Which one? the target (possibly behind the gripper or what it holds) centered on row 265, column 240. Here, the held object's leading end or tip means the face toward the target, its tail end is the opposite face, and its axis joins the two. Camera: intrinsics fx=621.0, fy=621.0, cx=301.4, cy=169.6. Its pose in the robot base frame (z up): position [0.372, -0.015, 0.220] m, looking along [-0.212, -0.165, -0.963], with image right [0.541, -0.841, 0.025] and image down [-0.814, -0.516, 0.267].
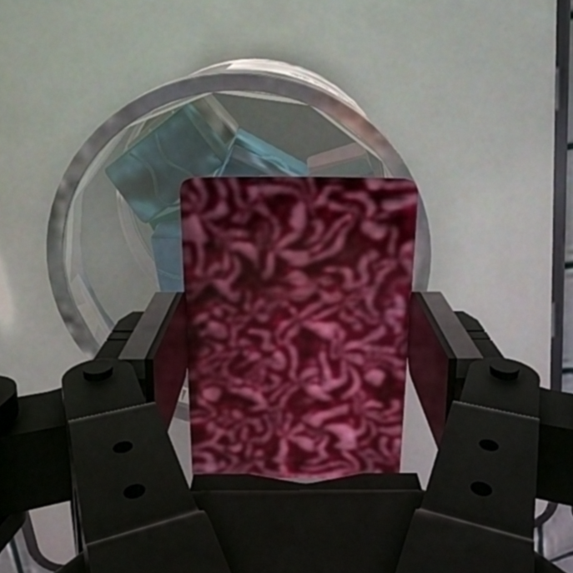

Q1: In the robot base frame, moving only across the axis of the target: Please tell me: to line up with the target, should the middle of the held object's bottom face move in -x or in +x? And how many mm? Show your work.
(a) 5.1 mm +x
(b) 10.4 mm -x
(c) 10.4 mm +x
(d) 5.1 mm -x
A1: Move right ≈ -15.4 mm, along [0.48, -0.88, 0.00]
Move away from the camera ≈ -14.2 mm, along [-0.88, -0.48, 0.00]
x: -15.4 × 0.48 + -14.2 × -0.88 = 5.1 mm
=> a
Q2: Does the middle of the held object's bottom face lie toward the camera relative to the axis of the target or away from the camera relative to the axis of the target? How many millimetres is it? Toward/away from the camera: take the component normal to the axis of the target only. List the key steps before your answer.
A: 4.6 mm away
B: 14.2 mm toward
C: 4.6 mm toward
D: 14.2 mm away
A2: Leading end at (295, 337), target at (240, 265)
Gap along the axis ≈ 11.4 mm
Pushed straight on, it lands at (294, 316)
Its miss has a component of 47.9 px away from the camera
Scale that way ≈ 3.37 px/mm
Offset = 47.9 / 3.37 = 14.2 mm
=> D
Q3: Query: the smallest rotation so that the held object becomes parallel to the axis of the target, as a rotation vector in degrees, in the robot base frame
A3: [0, 0, 0]
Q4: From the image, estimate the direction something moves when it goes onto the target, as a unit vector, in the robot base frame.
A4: [0.00, 0.00, -1.00]
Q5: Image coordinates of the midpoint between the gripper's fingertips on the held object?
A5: (298, 333)
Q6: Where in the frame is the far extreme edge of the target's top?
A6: (232, 429)
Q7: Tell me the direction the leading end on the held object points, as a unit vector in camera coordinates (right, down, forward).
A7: [-0.02, -0.28, 0.96]
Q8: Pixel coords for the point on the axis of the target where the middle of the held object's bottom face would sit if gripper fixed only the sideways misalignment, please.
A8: (237, 284)
